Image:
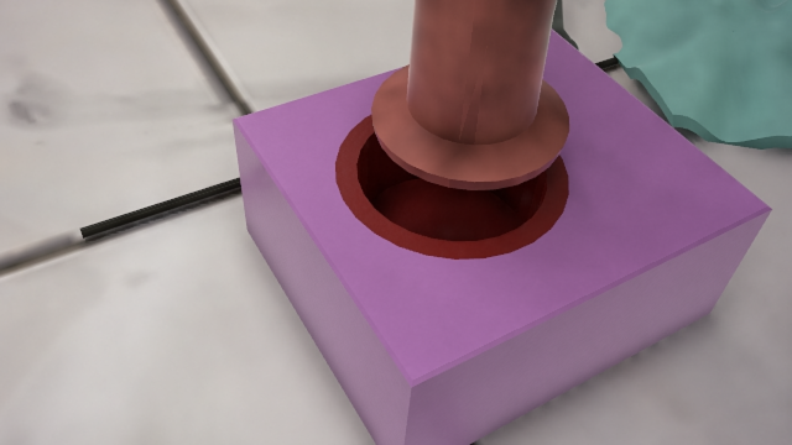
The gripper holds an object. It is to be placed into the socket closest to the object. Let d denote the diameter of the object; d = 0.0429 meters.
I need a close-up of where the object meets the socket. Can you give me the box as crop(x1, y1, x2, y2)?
crop(280, 0, 690, 410)
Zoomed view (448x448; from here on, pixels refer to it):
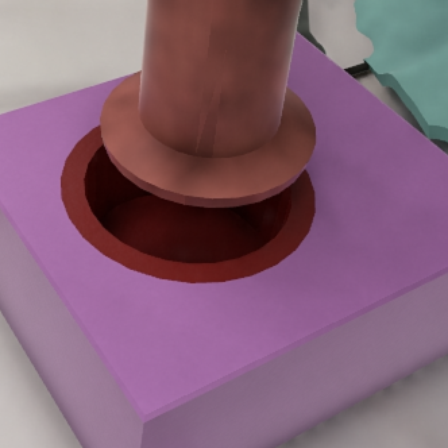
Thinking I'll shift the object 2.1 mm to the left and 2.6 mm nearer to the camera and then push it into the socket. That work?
Yes. It's already straight, so go ahead.
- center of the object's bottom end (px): (206, 134)
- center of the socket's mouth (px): (188, 185)
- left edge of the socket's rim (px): (85, 170)
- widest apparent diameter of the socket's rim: 207 px
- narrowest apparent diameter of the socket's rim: 142 px
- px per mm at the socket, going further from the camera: 3.2
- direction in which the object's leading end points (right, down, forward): [-0.03, 0.67, 0.74]
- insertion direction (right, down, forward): [-0.05, 0.68, 0.73]
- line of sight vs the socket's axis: 47°
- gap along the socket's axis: 12.3 mm
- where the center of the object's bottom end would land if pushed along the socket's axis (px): (199, 178)
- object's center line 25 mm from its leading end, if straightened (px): (223, 27)
